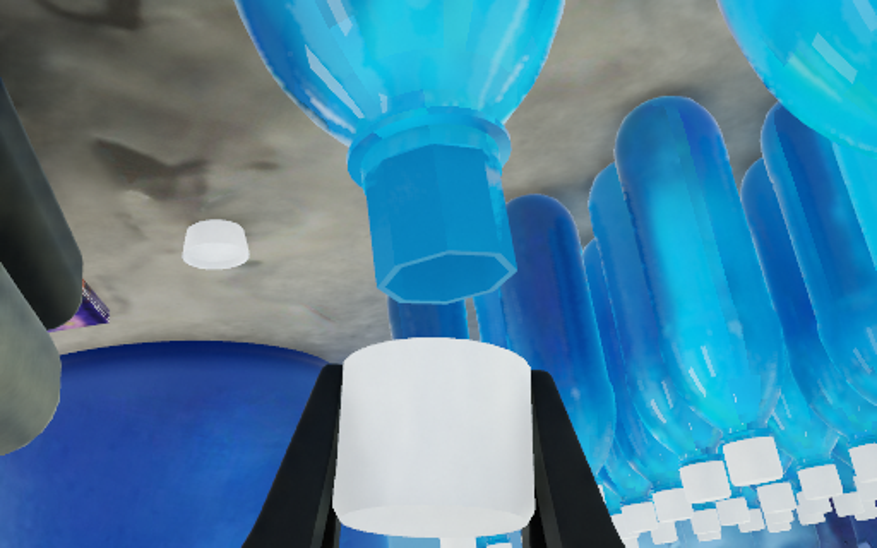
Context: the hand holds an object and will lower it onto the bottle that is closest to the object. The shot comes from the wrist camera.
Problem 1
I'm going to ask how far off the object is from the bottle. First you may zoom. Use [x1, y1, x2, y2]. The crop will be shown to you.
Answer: [130, 28, 650, 548]
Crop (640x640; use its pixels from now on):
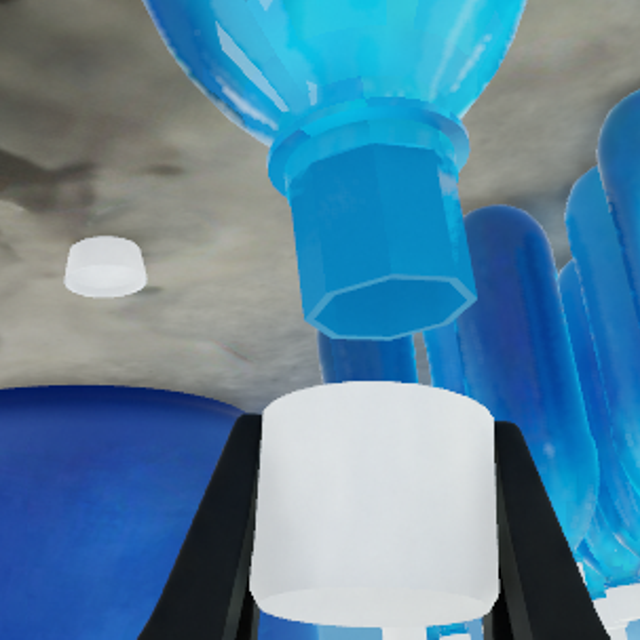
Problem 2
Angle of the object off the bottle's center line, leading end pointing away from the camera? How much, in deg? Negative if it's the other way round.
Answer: 4
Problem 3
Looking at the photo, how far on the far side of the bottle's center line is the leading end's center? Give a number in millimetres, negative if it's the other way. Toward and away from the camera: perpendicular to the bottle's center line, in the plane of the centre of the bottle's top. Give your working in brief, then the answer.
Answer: Leading end at [377, 424], bottle at [391, 309]
Gap along the axis ≈ 18.8 mm
Pushed straight on, it lands at [360, 295]
Its miss has a component of 18.5 px toward the camera
Scale that way ≈ 2.64 px/mm
Offset = 18.5 / 2.64 = 7.0 mm
=> -7.0
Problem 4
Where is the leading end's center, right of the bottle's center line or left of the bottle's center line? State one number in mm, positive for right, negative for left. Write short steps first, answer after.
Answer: Leading end at [377, 424], bottle at [391, 309]
Gap along the axis ≈ 18.8 mm
Pushed straight on, it lands at [360, 295]
Its miss has a component of 28.9 px left
Scale that way ≈ 6.99 px/mm
Offset = 28.9 / 6.99 = 4.1 mm
=> -4.1
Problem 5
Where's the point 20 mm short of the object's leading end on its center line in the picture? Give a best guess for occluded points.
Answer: [374, 576]
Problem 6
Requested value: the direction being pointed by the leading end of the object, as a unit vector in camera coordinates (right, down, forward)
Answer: [0.02, -0.90, 0.44]
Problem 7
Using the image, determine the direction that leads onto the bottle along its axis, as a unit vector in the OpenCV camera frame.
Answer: [-0.13, -0.92, 0.38]
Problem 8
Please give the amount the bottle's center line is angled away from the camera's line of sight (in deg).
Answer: 68 degrees
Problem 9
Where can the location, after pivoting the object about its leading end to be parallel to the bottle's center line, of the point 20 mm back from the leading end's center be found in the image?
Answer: [398, 576]
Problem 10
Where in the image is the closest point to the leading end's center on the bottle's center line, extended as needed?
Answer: [409, 433]
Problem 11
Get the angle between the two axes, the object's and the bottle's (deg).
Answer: 9 degrees
